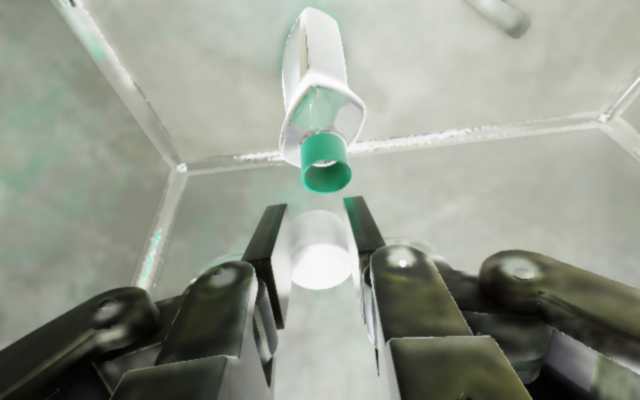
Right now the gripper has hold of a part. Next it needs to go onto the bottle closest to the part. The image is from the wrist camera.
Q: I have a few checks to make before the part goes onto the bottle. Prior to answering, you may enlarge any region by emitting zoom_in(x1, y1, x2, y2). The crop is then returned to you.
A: zoom_in(210, 120, 390, 300)
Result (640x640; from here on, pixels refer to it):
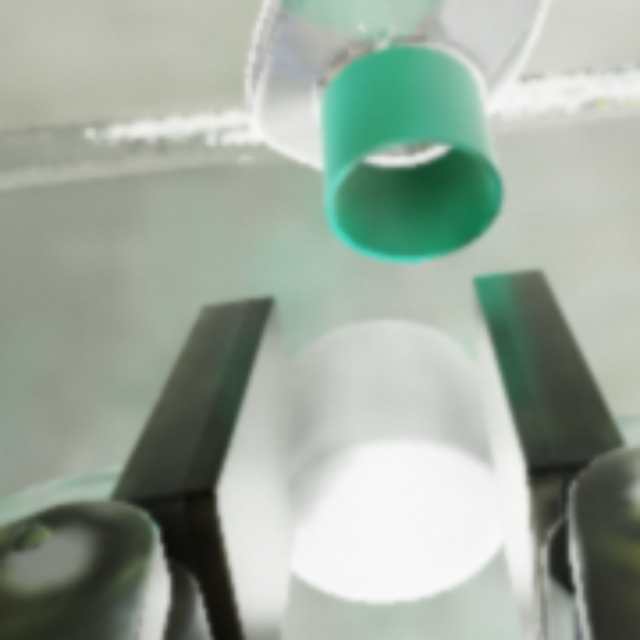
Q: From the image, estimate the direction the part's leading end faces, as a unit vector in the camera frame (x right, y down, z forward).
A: [-0.09, -0.56, 0.82]
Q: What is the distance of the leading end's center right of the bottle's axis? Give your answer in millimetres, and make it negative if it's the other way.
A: -6.5
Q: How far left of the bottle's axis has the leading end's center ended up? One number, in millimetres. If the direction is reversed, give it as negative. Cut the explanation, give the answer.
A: 6.5
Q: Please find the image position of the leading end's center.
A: [379, 403]
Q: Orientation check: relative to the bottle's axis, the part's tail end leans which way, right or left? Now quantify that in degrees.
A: right, 2°
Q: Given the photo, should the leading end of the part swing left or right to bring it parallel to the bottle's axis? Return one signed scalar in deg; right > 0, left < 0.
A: 2
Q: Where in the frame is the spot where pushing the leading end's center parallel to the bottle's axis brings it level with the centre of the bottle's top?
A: [368, 280]
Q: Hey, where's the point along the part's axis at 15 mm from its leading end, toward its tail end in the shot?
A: [392, 504]
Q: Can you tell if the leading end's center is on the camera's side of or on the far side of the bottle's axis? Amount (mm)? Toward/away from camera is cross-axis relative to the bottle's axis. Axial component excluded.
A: far side, 12.7 mm
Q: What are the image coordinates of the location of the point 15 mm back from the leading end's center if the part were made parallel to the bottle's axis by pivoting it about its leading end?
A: [391, 529]
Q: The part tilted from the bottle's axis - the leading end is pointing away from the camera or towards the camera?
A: away
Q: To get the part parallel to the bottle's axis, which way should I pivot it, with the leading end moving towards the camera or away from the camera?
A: towards
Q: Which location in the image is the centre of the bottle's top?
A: [414, 204]
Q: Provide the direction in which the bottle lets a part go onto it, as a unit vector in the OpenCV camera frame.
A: [-0.09, -0.78, 0.62]
